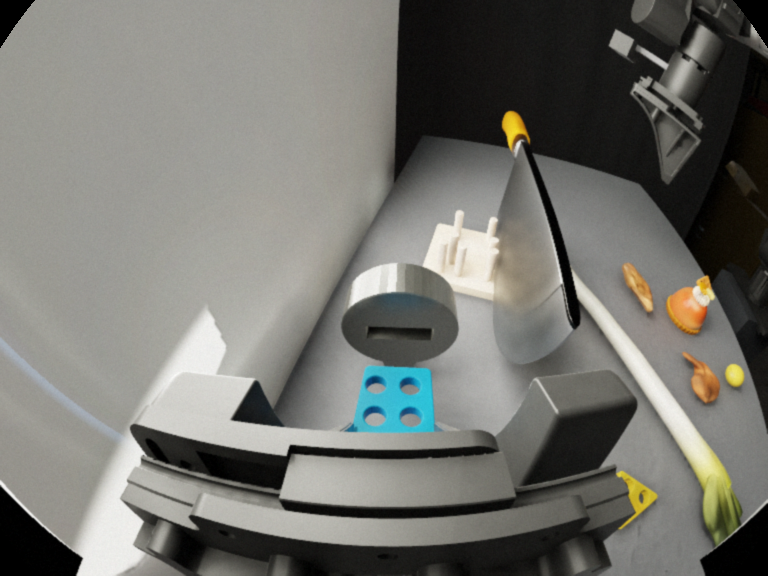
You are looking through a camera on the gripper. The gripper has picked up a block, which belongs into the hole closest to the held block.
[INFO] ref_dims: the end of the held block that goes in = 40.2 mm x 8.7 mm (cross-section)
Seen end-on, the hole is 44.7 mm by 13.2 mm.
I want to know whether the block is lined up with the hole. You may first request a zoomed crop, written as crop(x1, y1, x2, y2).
crop(340, 280, 540, 480)
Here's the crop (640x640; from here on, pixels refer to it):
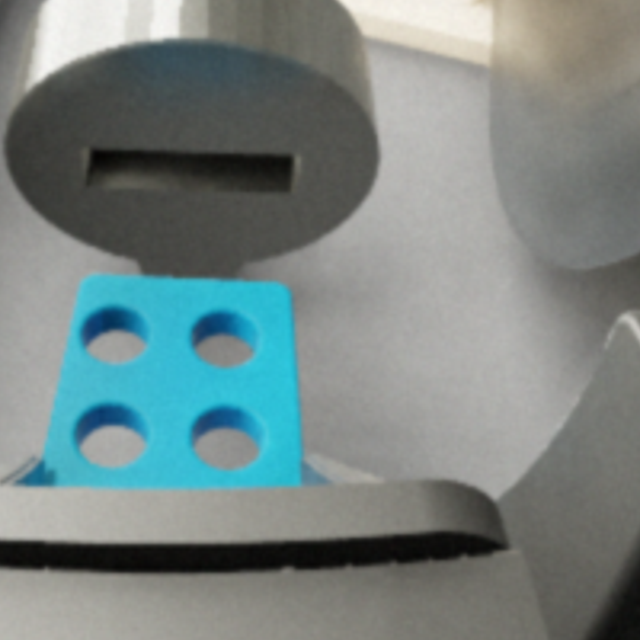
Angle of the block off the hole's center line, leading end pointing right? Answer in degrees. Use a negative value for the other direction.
-0.4
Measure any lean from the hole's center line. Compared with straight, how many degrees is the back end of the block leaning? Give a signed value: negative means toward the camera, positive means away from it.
-5.2°
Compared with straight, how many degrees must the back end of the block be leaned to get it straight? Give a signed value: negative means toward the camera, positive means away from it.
+5.2°
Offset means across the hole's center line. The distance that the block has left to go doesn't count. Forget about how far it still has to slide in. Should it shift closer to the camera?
No
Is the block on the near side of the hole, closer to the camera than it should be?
Yes
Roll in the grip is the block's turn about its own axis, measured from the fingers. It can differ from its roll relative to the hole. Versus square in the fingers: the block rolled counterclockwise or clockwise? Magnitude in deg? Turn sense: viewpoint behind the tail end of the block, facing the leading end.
clockwise, 0.2°
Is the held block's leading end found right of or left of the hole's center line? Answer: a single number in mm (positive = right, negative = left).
0
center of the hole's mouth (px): (190, 171)
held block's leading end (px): (184, 289)
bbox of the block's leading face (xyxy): [83, 271, 285, 304]
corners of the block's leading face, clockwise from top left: (83, 271), (285, 278), (281, 304), (86, 298)
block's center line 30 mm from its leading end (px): (177, 431)
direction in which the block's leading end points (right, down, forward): [0.06, -0.64, 0.77]
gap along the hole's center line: 30 mm
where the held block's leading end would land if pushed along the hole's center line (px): (190, 164)
